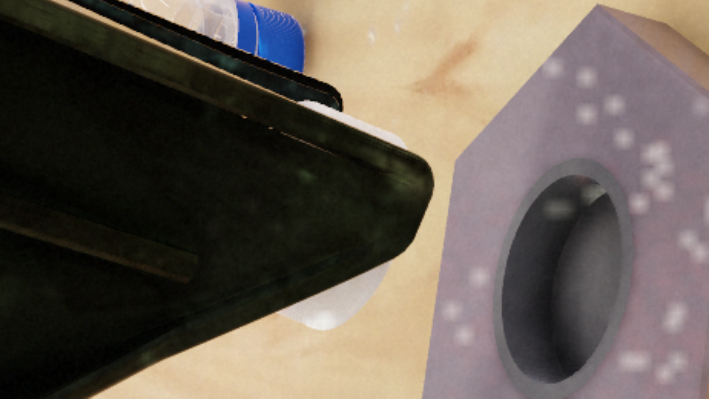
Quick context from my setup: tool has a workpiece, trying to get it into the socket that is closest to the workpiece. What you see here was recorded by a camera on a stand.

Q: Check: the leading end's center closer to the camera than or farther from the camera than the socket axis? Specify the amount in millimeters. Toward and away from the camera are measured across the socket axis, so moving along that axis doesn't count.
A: 5 mm farther
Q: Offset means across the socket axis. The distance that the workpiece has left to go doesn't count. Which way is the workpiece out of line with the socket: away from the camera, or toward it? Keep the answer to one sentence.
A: It is out of line away from the camera.
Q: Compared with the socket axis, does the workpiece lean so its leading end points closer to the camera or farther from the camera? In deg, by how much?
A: 1 deg farther
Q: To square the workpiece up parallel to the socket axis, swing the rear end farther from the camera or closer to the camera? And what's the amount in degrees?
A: 1 deg farther
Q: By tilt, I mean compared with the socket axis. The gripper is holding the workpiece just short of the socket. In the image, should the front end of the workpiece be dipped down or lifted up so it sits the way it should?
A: up
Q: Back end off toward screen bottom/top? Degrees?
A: Toward screen top, 9°
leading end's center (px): [352, 230]
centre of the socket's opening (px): [559, 278]
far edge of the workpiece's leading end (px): [309, 220]
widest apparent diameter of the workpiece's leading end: 210 px
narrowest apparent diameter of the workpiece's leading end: 94 px
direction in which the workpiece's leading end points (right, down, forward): [0.85, 0.37, 0.37]
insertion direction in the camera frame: [0.90, 0.23, 0.37]
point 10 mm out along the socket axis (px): [502, 265]
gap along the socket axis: 32 mm
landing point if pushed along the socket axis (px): [541, 272]
